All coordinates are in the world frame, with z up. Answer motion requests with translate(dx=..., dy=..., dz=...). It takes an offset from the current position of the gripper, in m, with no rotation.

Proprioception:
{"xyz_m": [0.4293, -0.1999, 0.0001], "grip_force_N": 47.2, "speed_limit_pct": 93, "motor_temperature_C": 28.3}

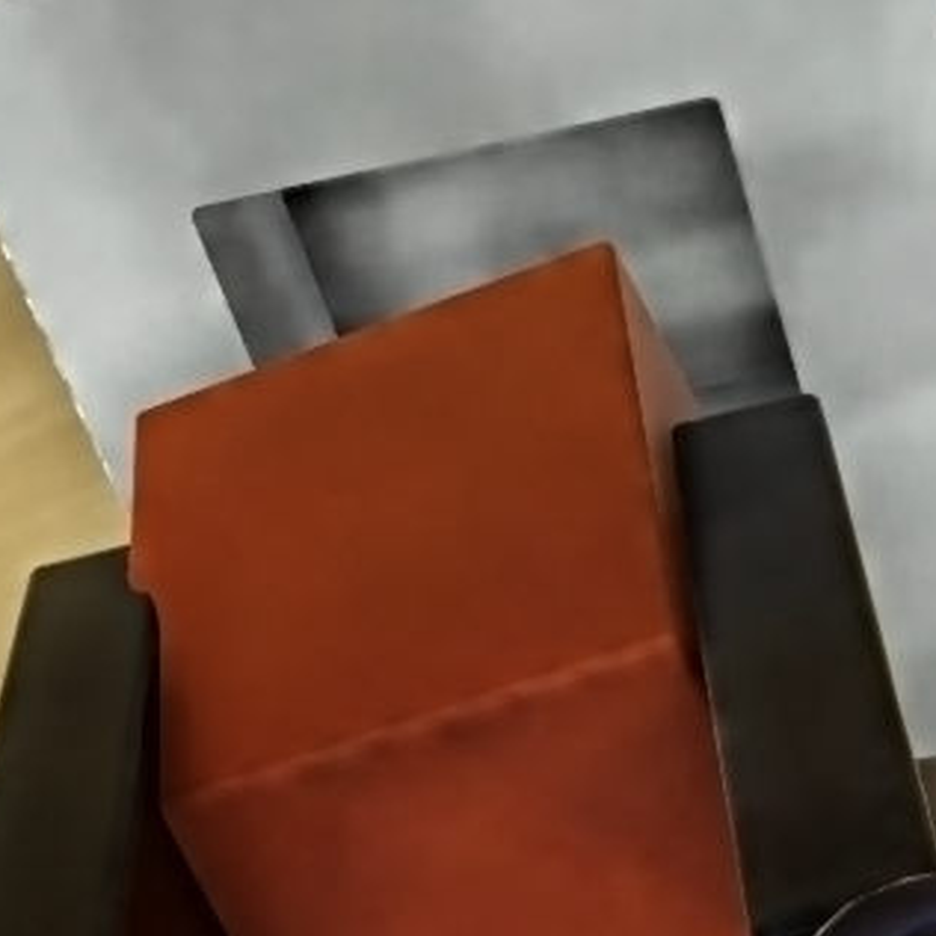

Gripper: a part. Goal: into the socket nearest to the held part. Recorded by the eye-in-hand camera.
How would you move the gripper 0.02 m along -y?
translate(dx=0.0000, dy=-0.0200, dz=0.0000)
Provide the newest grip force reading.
47.2 N
